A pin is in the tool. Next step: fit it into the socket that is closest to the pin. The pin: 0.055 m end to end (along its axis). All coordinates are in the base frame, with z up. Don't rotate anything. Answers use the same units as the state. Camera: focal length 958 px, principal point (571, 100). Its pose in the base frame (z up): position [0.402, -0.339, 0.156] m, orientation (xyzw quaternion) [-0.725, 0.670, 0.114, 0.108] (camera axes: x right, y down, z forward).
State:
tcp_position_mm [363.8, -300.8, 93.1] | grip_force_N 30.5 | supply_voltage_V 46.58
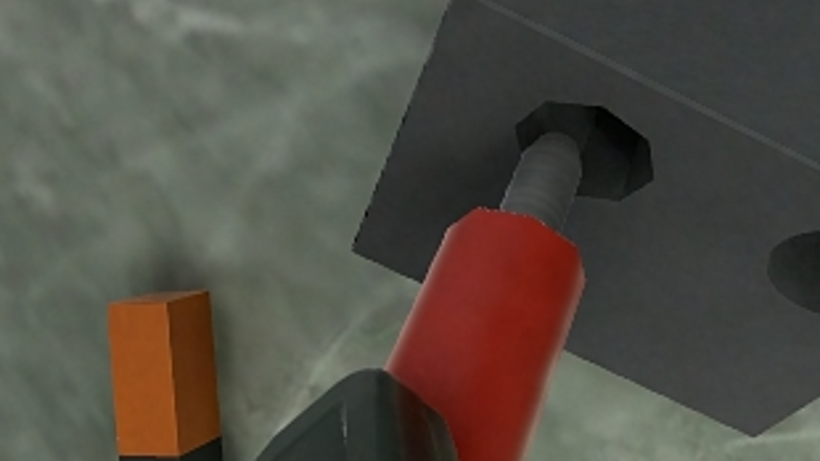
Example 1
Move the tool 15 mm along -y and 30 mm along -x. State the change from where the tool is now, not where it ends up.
[-30.0, -15.0, 0.0]
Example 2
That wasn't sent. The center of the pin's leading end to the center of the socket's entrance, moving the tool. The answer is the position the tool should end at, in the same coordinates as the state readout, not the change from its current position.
[362.7, -302.1, 89.2]
